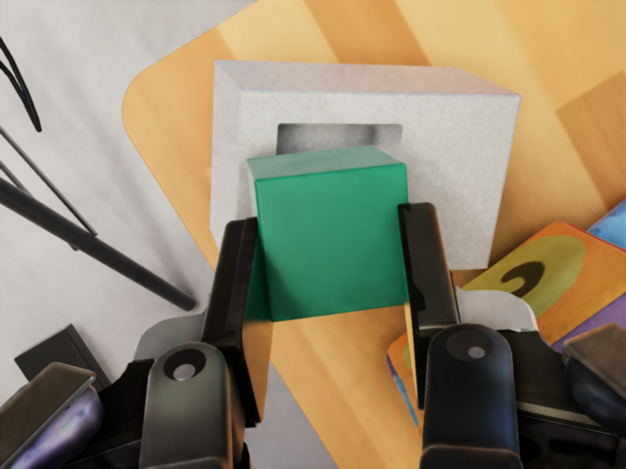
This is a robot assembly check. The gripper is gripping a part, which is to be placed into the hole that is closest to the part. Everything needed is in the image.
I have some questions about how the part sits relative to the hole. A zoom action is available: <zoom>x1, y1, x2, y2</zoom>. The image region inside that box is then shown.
<zoom>180, 60, 490, 370</zoom>
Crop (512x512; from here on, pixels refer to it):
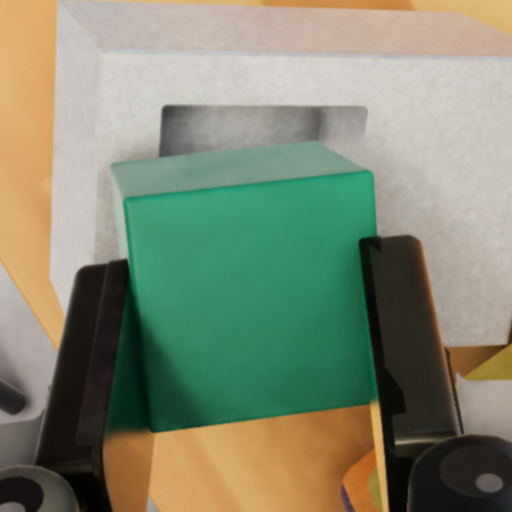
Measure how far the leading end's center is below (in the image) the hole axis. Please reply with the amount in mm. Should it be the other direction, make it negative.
4.2
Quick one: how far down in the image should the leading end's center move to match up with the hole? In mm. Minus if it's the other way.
-4.2
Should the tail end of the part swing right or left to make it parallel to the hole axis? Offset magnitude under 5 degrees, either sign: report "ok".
right
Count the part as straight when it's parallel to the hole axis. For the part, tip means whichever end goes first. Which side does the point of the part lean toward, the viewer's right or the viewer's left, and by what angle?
The viewer's right, 8°
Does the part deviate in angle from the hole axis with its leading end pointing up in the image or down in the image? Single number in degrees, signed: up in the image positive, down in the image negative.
-11
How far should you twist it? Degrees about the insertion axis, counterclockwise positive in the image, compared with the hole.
-8
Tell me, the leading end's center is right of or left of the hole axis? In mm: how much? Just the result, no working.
left, 6.8 mm
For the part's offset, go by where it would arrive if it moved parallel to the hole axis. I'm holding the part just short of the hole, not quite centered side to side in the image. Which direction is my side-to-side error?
Leftward.
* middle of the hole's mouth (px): (258, 206)
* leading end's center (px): (224, 252)
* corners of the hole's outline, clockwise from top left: (161, 104), (369, 105), (343, 296), (149, 304)
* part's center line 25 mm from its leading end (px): (252, 294)
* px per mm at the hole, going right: 6.5
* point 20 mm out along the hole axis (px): (304, 258)
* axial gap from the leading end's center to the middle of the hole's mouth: 5.5 mm
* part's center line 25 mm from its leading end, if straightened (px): (280, 327)
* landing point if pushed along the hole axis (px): (213, 237)
